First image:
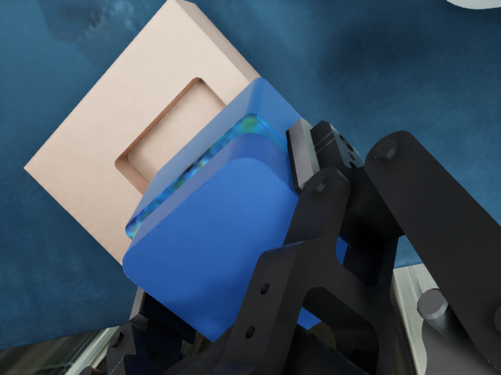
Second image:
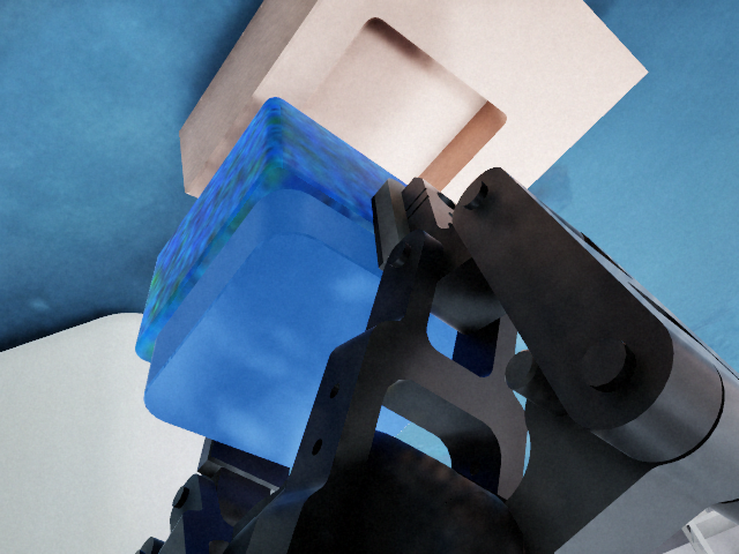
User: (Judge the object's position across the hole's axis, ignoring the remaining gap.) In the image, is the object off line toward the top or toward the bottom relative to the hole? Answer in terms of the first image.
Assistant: Toward the top
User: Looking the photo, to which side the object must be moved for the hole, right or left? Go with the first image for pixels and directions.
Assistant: Left
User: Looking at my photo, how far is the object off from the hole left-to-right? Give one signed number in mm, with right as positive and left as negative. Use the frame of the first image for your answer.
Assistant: +34.4 mm
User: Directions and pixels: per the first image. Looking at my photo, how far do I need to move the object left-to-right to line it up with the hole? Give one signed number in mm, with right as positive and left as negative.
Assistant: -34.4 mm
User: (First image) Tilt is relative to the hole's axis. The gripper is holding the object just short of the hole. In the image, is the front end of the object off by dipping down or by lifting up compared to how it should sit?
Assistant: up
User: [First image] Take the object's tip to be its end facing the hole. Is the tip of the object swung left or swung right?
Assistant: It's swung left.
